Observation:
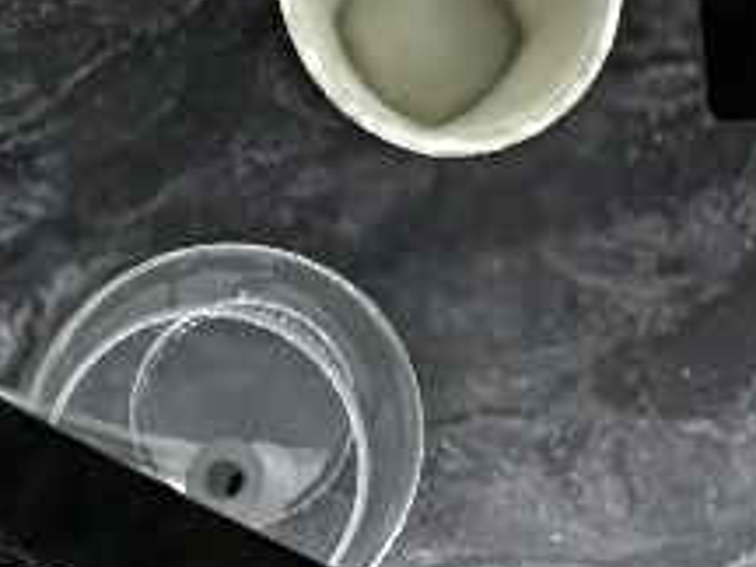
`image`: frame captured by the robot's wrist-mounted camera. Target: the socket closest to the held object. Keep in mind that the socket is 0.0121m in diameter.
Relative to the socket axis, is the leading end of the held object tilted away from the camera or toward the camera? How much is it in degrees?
toward, 1°
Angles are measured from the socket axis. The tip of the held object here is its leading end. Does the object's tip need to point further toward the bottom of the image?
Yes
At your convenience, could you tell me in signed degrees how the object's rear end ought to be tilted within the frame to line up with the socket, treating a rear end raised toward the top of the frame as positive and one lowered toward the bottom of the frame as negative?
+3°
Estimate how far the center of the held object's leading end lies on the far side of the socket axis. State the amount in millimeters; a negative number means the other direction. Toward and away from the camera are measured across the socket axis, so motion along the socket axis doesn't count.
+9.3
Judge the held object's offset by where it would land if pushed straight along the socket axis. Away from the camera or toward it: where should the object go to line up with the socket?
Toward it
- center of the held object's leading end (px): x=176, y=464
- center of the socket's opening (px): x=224, y=479
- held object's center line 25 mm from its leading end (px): x=146, y=456
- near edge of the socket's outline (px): x=241, y=487
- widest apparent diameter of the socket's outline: 42 px
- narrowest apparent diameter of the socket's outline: 38 px
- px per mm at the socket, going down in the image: 3.4
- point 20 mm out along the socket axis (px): x=206, y=471
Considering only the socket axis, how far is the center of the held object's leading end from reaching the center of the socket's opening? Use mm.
Can't tell exactly at this size: roughly 13 to 46 mm. A closer look would settle it.
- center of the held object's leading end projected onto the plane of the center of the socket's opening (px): x=194, y=472
